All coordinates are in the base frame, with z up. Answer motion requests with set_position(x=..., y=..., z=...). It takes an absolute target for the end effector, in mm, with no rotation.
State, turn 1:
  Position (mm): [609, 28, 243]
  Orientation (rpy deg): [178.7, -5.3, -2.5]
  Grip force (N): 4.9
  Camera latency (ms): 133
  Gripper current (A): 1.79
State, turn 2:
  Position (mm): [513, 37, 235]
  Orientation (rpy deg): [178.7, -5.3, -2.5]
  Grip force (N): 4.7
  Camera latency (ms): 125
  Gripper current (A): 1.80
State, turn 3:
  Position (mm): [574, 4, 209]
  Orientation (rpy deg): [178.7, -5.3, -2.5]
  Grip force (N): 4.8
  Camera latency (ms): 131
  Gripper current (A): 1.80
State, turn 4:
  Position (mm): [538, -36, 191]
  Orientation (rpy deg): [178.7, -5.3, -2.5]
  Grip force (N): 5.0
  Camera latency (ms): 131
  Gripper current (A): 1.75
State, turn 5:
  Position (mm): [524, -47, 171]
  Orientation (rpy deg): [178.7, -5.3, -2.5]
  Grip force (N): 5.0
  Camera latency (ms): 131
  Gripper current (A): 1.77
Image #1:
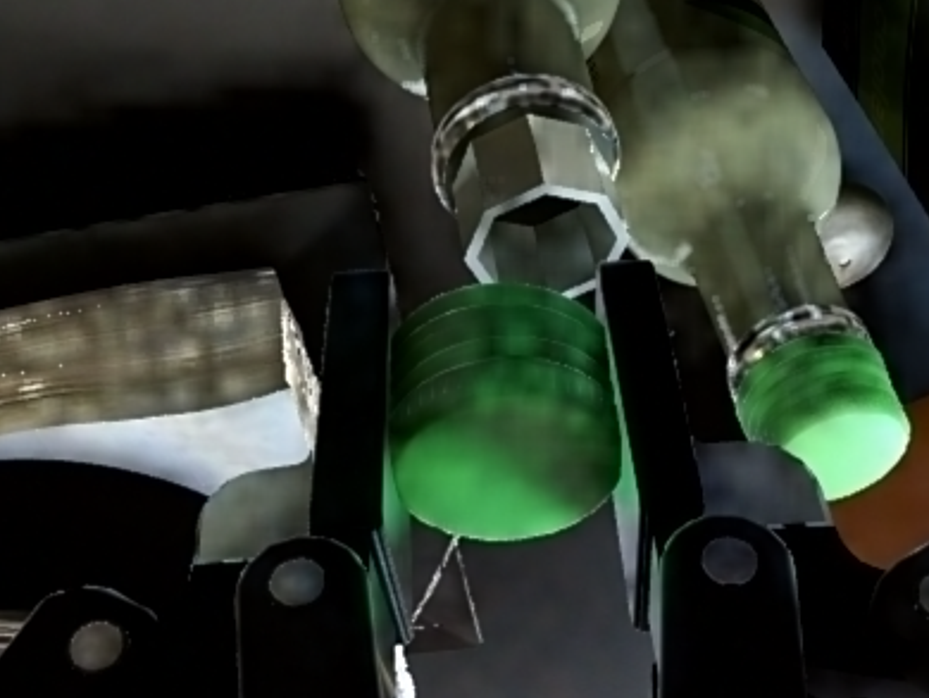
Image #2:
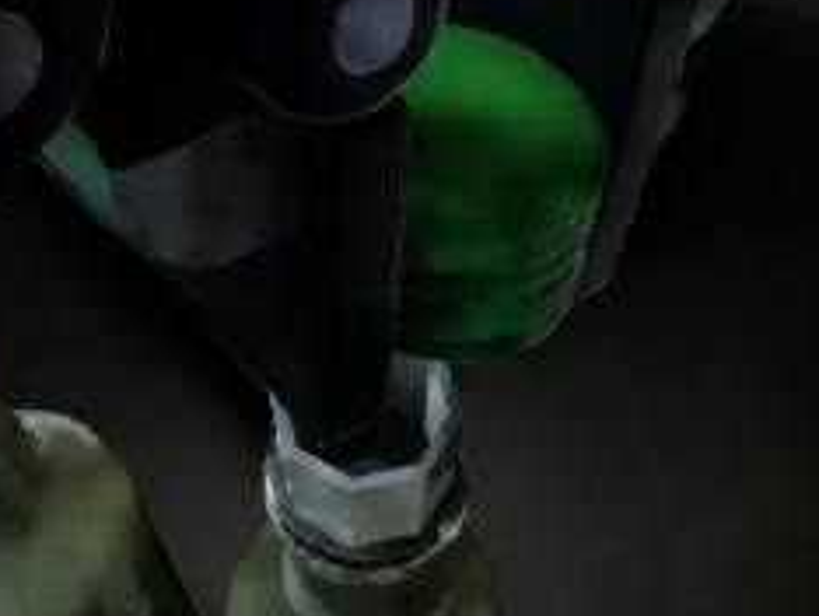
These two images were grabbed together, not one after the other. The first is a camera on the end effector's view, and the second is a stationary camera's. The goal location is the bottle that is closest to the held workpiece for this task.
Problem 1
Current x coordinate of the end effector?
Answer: 524
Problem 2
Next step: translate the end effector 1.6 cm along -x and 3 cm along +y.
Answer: set_position(x=508, y=-17, z=171)
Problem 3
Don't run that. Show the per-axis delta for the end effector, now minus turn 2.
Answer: [11, -84, -64]
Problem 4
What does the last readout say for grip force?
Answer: 5.0 N
